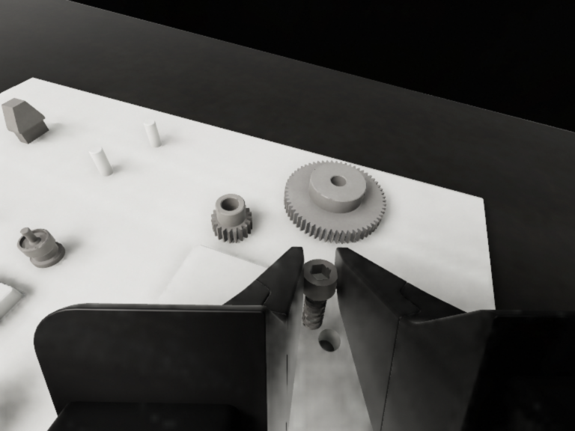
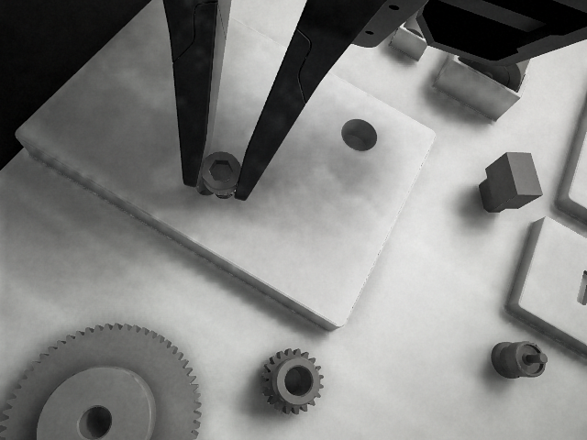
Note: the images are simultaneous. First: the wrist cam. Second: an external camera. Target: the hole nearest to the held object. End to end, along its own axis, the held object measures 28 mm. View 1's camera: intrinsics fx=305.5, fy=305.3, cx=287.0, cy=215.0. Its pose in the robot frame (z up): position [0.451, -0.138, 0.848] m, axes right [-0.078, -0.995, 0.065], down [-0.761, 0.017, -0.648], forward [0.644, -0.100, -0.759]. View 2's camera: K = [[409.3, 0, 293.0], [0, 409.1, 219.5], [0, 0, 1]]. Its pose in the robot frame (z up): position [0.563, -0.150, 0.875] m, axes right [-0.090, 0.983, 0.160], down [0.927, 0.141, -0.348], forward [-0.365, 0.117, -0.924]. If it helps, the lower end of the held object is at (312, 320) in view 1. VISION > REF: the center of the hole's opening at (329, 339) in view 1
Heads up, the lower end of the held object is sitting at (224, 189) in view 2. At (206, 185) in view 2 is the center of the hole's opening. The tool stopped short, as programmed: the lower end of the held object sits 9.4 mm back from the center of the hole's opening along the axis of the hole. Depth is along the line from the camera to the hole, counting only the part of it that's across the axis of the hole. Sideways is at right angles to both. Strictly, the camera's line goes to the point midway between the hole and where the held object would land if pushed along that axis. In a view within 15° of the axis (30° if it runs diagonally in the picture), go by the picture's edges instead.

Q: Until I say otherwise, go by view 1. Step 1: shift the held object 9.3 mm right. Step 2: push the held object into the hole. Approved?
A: No. Swing the held object's back end 6 degrees right and 11 degrees closer to the camera, pivoting on its lower end. Then make that move, and push it straight in.
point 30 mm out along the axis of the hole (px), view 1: (344, 309)
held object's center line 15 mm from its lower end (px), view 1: (316, 296)
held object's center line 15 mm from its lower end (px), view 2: (222, 180)
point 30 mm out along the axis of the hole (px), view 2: (203, 147)
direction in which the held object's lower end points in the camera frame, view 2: [-0.13, 0.13, 0.98]
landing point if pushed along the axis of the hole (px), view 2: (224, 198)
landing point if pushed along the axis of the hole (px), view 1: (309, 329)
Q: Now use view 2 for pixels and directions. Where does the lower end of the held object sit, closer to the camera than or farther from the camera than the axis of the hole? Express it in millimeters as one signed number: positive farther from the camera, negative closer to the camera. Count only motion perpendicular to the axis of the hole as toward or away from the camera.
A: -6.2
